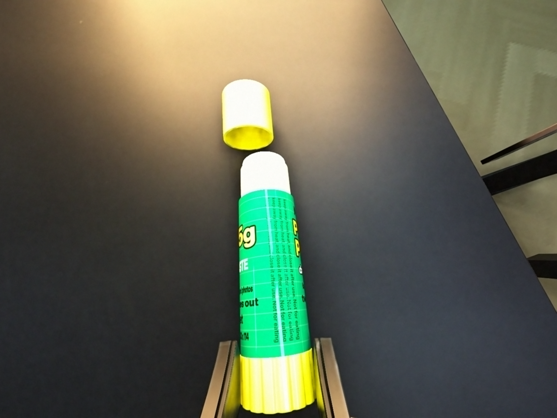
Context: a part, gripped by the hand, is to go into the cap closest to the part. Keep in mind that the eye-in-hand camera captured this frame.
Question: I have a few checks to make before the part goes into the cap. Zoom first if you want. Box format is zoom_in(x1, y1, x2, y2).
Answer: zoom_in(150, 108, 460, 418)
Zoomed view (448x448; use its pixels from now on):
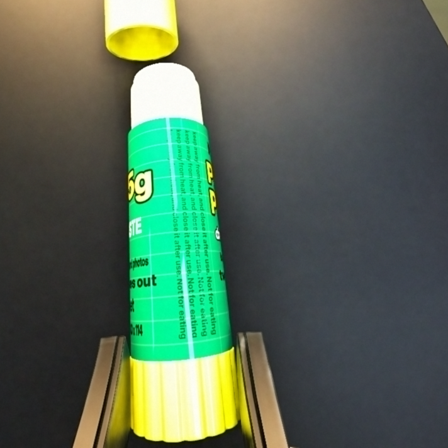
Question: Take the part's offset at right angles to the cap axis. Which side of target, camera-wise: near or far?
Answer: Near.
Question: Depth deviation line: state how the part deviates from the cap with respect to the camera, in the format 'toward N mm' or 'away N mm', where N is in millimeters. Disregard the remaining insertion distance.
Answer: toward 2.8 mm
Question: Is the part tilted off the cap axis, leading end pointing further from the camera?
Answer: yes
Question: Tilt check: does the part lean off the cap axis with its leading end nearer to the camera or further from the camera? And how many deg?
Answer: 11.9 degrees further
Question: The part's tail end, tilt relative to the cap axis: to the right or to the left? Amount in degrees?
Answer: 0.7 degrees left
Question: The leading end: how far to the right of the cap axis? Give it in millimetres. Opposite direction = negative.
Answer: 8.0
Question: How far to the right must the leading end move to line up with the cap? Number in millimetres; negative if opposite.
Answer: -8.0
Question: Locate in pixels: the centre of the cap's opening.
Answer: (142, 45)
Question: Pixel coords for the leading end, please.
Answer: (164, 81)
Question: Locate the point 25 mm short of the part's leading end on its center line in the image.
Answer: (168, 137)
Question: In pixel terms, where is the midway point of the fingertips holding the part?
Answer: (182, 357)
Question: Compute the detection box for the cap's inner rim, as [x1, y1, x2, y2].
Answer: [108, 26, 174, 60]
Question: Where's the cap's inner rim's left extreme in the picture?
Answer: (109, 46)
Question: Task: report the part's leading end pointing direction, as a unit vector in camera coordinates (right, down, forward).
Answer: [-0.08, -0.91, 0.40]
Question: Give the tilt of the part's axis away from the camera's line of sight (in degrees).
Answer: 55.4
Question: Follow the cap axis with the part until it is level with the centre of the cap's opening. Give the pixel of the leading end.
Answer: (161, 40)
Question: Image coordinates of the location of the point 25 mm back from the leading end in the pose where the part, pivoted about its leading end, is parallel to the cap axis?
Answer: (168, 141)
